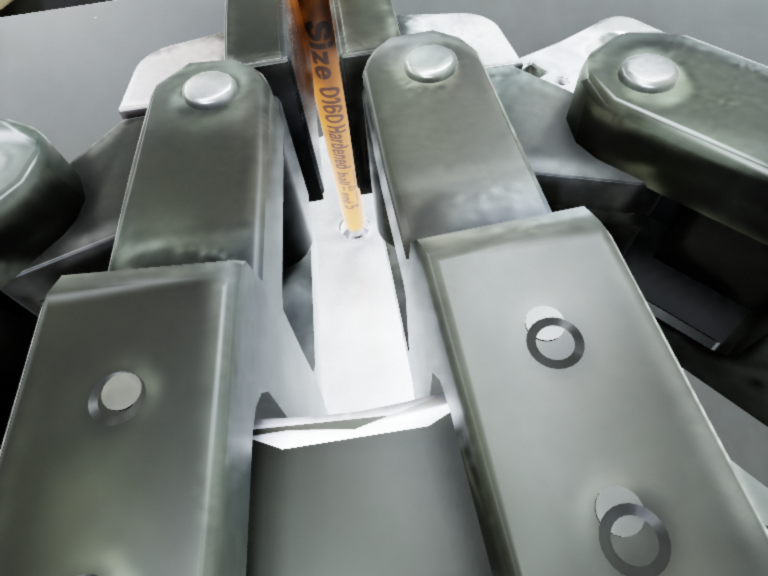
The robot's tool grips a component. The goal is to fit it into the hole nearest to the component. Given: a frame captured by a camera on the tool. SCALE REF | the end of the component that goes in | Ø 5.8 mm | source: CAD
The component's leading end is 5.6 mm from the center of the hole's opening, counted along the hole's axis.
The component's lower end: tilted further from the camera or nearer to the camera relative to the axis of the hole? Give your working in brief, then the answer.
If it were straight, the component would be seen about 40° from end-on
It's seen about 19° from end-on
Its upper end leans 40 - 19 = 21° nearer to the camera, so its lower end points further from the camera
=> further

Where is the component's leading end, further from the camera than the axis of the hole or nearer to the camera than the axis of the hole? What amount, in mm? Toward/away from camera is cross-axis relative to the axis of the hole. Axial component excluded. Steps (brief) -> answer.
Lower end at (356, 231), hole at (354, 226)
Gap along the axis ≈ 5.6 mm
Pushed straight in, it lands at (357, 240)
Its miss has a component of 14.1 px nearer to the camera
Scale that way ≈ 1.9 px/mm
Offset = 14.1 / 1.9 = 7.4 mm
=> 7.4 mm nearer
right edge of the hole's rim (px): (369, 224)
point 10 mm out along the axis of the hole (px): (352, 210)
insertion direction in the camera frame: [0.05, 0.54, 0.84]
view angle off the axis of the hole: 41 degrees
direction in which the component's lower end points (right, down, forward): [0.00, 0.21, 0.98]
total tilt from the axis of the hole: 21 degrees
